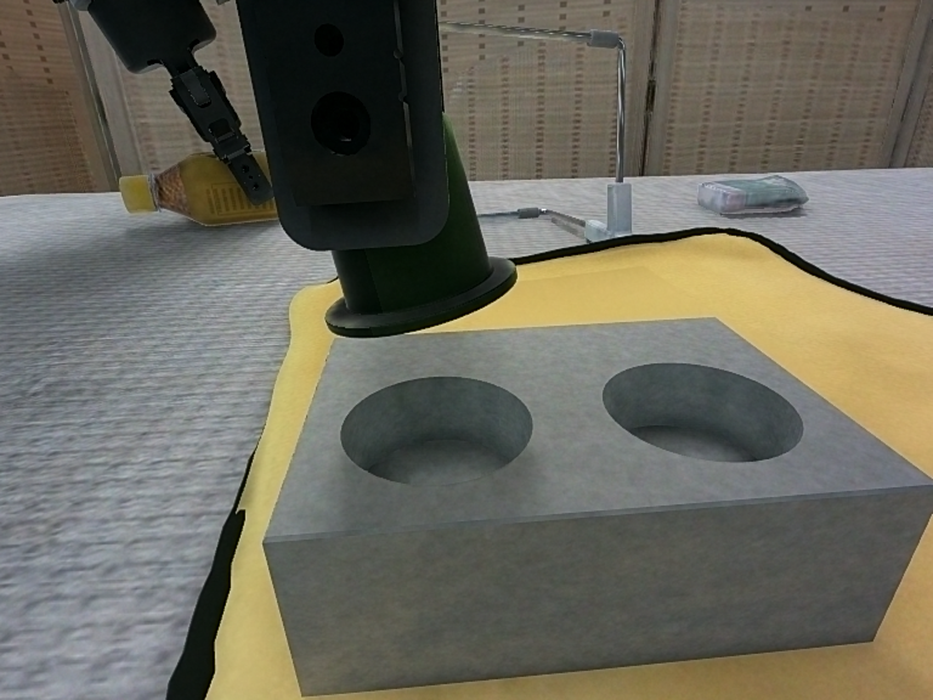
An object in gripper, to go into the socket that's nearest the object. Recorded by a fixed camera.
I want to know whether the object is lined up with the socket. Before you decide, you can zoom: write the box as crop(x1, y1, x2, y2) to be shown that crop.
crop(240, 170, 640, 570)
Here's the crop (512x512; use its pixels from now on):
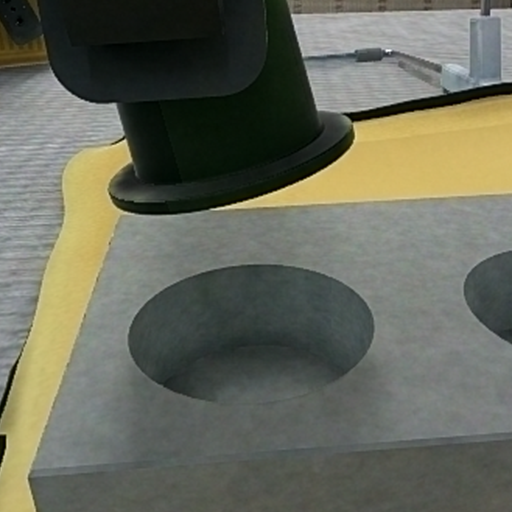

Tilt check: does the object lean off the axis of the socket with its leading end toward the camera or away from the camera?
Toward

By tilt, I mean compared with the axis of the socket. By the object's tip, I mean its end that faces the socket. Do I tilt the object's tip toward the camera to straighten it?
No.

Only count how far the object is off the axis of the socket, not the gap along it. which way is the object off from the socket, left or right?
left

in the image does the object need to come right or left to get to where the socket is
right

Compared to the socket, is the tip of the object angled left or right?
Right.

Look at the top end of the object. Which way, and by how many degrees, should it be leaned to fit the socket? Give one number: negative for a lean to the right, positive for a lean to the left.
-12°

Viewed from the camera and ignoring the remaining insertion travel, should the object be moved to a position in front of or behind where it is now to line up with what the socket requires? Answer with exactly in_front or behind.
in_front

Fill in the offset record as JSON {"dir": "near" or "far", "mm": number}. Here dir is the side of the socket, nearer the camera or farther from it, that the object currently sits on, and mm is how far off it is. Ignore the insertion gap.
{"dir": "far", "mm": 2.9}

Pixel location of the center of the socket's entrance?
(252, 322)

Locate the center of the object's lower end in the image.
(233, 163)

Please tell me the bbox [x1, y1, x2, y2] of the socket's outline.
[127, 264, 373, 403]

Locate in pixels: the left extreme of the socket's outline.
(128, 331)

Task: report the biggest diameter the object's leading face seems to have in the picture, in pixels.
251 px

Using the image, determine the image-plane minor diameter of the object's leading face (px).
70 px

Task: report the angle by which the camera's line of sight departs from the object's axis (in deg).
74 deg

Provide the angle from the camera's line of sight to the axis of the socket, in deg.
57 deg

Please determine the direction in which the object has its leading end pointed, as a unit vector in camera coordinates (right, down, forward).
[0.23, 0.89, 0.38]

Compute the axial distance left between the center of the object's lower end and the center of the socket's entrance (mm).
24.3 mm

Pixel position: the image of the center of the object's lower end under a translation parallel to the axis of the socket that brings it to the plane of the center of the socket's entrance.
(242, 312)
